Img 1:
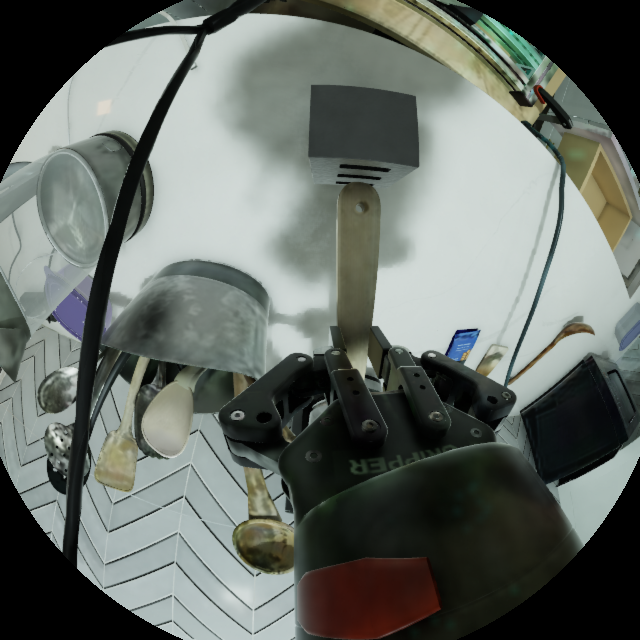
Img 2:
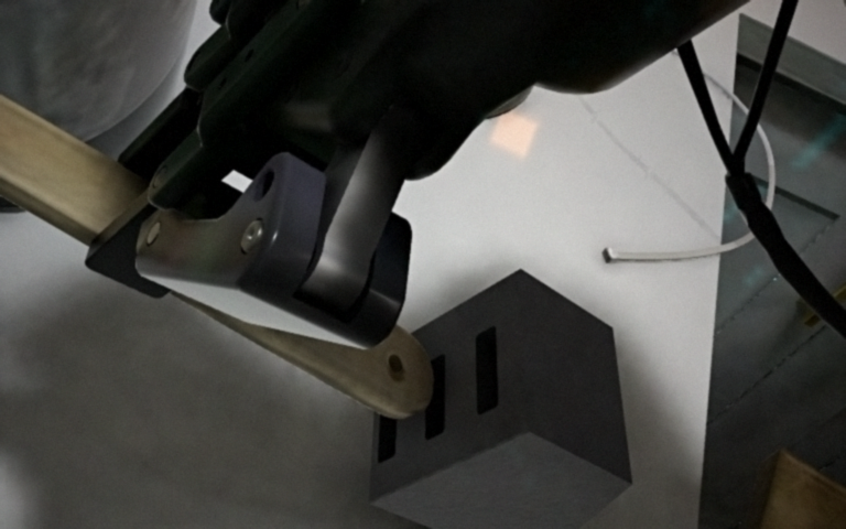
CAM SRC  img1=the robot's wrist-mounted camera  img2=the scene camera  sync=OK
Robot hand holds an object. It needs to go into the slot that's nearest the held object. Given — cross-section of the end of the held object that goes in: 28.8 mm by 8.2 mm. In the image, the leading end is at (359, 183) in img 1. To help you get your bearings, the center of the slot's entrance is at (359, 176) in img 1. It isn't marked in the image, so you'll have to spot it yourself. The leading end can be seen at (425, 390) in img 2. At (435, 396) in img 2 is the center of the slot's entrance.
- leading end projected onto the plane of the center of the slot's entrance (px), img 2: (436, 395)
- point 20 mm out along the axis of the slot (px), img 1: (358, 204)
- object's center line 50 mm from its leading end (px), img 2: (311, 324)
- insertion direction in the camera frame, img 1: [0.02, -0.94, -0.35]

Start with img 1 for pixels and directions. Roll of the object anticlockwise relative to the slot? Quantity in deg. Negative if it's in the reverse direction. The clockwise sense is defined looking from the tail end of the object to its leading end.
-4

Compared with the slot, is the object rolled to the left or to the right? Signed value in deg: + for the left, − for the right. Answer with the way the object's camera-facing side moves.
-4
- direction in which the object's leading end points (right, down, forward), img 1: [0.02, -0.96, -0.28]

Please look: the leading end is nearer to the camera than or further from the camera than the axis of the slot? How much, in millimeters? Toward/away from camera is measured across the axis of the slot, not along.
0 mm
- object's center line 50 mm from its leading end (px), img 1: (357, 255)
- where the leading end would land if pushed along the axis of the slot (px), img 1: (359, 176)

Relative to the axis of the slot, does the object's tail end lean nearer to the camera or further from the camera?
nearer

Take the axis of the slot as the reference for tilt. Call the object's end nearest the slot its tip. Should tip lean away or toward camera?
toward

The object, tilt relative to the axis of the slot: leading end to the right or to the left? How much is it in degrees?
left, 1°

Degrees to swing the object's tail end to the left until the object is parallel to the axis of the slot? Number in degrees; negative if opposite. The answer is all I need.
1
